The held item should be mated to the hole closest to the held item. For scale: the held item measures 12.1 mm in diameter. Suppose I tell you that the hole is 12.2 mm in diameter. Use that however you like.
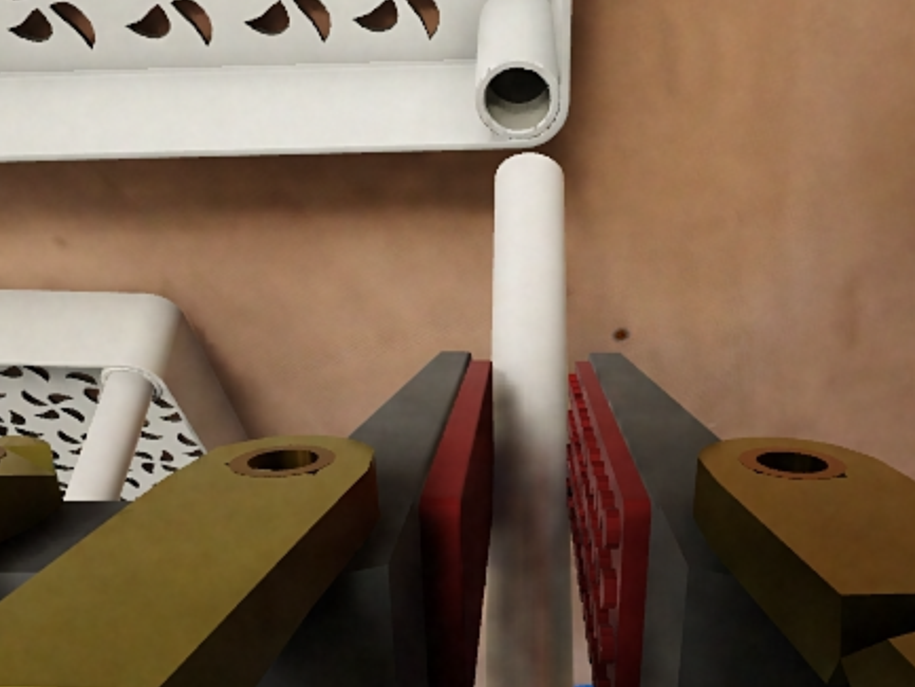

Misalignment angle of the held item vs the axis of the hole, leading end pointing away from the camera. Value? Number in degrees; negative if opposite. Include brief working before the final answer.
If it were straight, the held item would be seen about 38° from end-on
It's seen about 46° from end-on
Its back end leans 46 - 38 = 8° away from the camera, so its leading end points towards the camera
So: -8
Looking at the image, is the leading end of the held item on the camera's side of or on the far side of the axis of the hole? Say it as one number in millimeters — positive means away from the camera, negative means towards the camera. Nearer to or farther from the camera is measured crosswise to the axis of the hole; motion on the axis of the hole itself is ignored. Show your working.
Leading end at (529, 178), hole at (517, 101)
Gap along the axis ≈ 18.9 mm
Pushed straight in, it lands at (529, 112)
Its miss has a component of 11.2 px away from the camera
Scale that way ≈ 5.0 px/mm
Offset = 11.2 / 5.0 = 2.2 mm
So: 2.2
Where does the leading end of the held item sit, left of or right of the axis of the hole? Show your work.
Leading end at (529, 178), hole at (517, 101)
Gap along the axis ≈ 18.9 mm
Pushed straight in, it lands at (529, 112)
Its miss has a component of 11.1 px right
Scale that way ≈ 5.28 px/mm
Offset = 11.1 / 5.28 = 2.1 mm
So: Right
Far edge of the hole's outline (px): (518, 132)
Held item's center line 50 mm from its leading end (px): (529, 432)
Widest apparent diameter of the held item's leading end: 68 px
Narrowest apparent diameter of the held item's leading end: 51 px
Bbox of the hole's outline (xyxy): [485, 69, 550, 131]
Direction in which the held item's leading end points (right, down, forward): [0.00, -0.94, 0.35]
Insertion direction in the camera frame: [-0.01, -0.87, 0.49]
